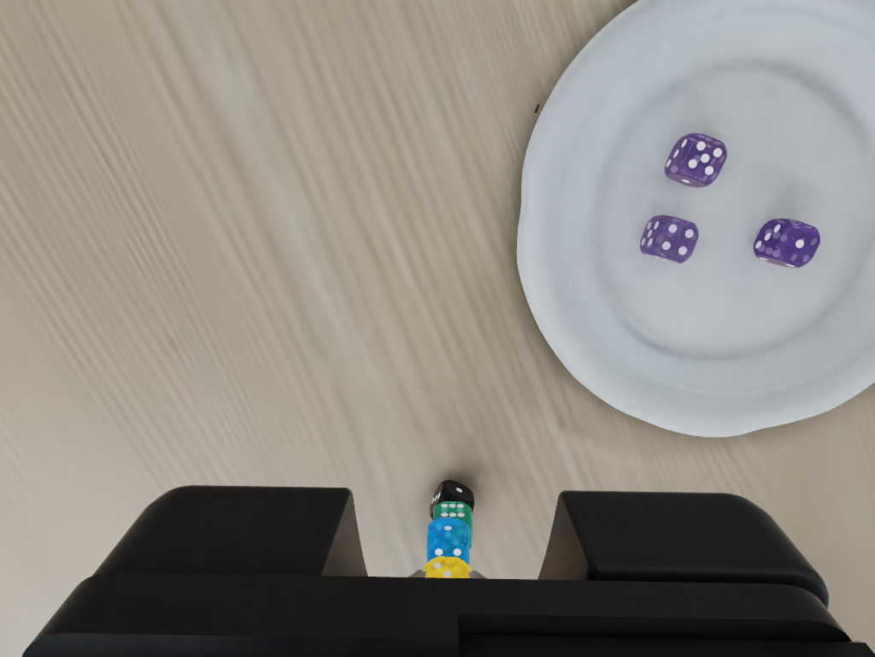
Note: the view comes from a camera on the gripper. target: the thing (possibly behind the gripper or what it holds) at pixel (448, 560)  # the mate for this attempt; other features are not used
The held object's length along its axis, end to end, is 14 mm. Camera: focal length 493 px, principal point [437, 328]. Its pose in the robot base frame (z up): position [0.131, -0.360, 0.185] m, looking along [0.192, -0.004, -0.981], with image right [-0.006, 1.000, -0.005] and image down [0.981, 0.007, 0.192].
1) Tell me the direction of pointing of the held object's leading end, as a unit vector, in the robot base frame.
[-0.22, 0.01, -0.98]

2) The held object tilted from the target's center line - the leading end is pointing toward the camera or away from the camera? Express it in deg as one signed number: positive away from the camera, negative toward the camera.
-13

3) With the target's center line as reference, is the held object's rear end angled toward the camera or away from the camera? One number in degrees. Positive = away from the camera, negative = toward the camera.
13

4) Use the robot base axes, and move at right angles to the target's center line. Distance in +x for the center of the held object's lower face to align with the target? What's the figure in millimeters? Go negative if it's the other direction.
1.8

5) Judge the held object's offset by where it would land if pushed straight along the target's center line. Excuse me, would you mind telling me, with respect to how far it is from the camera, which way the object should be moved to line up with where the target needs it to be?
Farther from the camera

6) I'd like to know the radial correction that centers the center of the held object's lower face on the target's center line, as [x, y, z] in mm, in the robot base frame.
[1.8, 0.5, 0.0]

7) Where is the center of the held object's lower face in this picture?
[446, 570]

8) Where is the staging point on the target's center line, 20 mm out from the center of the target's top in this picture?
[449, 606]

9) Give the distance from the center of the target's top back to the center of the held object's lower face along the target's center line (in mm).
7.4 mm

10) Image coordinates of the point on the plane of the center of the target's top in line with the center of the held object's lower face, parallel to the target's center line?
[446, 555]
